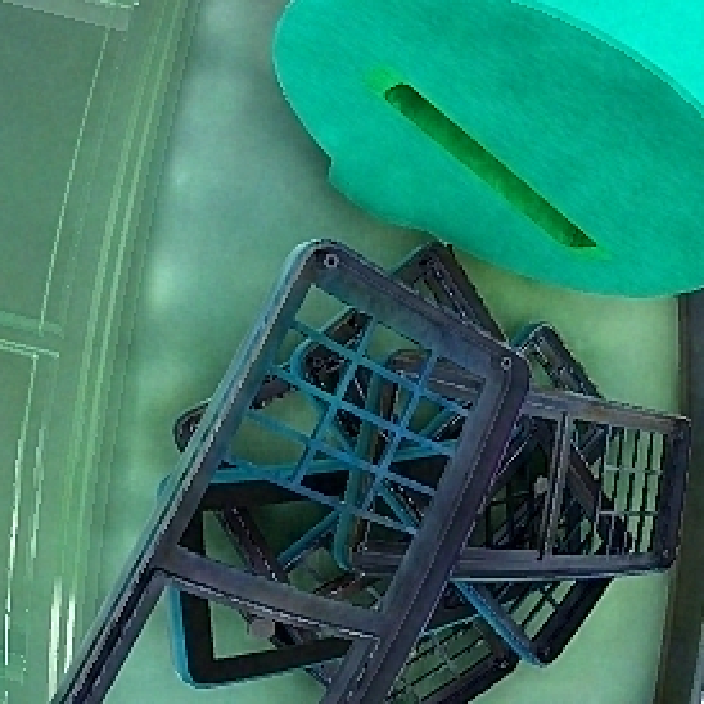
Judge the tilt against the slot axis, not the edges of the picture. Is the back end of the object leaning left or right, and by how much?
Right, 4.5°

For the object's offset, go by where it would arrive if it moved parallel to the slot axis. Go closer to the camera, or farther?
Farther.
